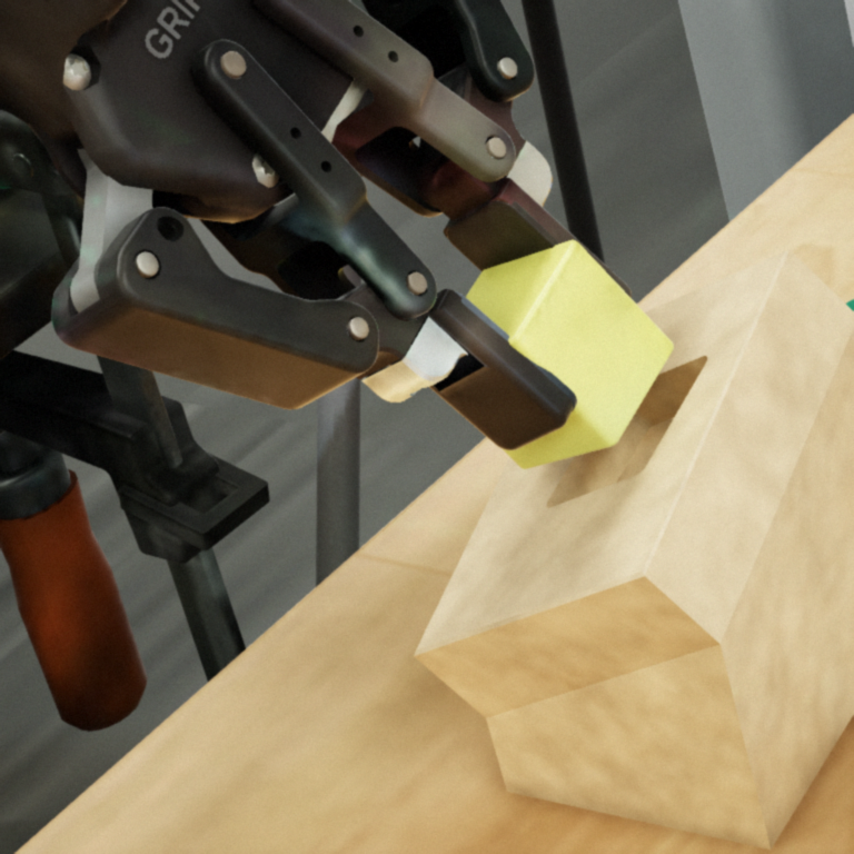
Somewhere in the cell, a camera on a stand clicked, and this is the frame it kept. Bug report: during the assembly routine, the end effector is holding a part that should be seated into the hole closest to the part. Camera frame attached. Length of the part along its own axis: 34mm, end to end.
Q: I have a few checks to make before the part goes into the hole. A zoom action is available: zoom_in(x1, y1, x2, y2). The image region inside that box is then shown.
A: zoom_in(410, 240, 760, 590)
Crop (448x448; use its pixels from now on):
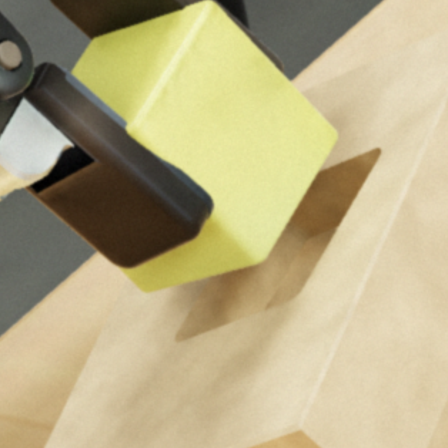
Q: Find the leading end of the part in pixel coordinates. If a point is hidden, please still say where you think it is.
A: (242,215)
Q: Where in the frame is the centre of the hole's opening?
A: (277,245)
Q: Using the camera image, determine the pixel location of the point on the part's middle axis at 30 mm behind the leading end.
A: (127,96)
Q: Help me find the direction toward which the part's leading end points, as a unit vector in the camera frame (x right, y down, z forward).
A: [0.64, 0.64, 0.43]
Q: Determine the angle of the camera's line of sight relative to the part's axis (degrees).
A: 63°
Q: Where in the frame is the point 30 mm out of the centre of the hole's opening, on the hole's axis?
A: (151,130)
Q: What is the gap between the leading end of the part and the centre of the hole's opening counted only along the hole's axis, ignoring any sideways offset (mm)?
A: 8.3 mm
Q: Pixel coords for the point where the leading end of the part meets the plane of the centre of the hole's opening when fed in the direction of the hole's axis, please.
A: (276,246)
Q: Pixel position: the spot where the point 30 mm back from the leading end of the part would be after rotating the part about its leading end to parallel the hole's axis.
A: (115,99)
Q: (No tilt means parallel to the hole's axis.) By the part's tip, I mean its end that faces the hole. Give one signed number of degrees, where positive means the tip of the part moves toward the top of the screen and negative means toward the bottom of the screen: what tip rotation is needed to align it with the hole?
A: 3
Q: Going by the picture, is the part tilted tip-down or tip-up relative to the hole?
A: tip-down
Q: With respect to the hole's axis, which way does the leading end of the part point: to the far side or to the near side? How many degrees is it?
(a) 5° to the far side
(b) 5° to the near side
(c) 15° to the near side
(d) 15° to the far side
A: a
